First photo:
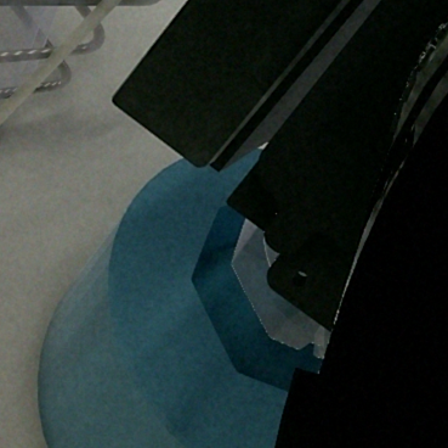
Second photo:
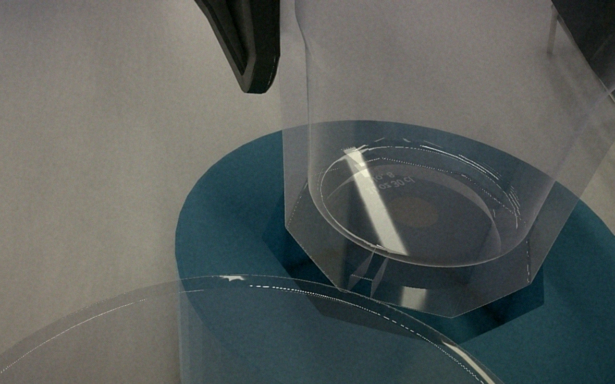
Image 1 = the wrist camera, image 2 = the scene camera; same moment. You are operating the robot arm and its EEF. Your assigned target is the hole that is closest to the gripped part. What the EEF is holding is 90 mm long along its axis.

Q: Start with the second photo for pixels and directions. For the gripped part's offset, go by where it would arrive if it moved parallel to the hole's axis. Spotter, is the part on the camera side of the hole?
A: Yes

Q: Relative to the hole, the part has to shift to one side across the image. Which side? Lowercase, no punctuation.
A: left
